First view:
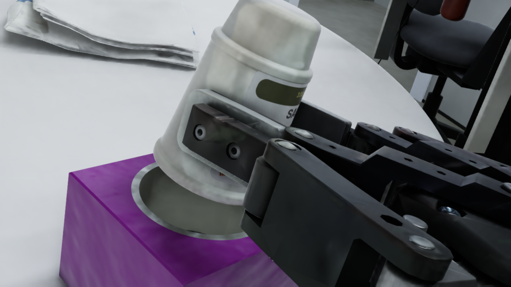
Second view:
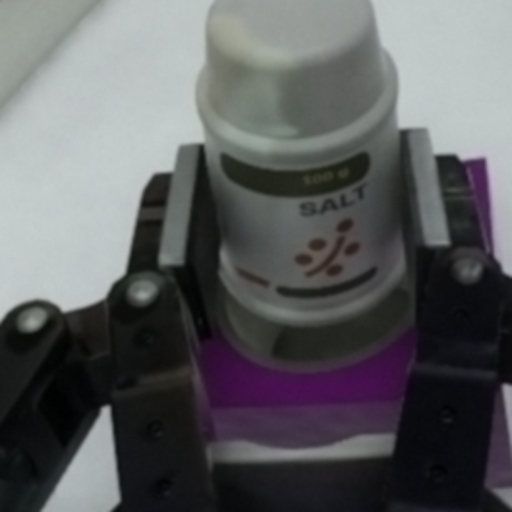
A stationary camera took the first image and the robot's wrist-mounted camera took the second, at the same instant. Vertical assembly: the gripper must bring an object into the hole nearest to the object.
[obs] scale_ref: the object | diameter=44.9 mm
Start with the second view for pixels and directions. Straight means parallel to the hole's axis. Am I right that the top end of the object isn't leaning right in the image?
No
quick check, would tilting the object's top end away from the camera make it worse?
no
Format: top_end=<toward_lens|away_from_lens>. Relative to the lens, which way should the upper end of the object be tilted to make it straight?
top_end=away_from_lens
